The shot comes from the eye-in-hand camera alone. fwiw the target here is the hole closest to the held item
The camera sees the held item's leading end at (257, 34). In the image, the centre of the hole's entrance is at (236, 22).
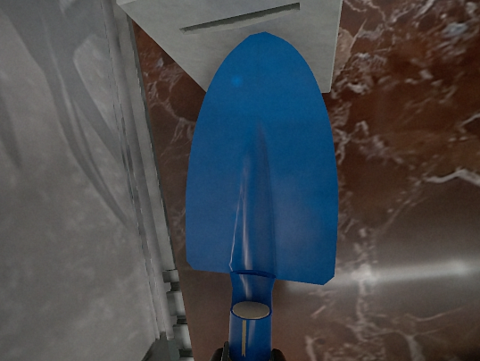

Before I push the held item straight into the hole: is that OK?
No. Shift the held item 8 mm to the left and 3 mm nearer to the camera. Then guide it straight in.

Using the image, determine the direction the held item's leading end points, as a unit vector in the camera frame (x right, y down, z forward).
[0.02, -1.00, -0.05]

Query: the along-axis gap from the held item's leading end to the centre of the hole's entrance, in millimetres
2 mm

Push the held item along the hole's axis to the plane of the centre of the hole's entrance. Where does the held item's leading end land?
(258, 29)
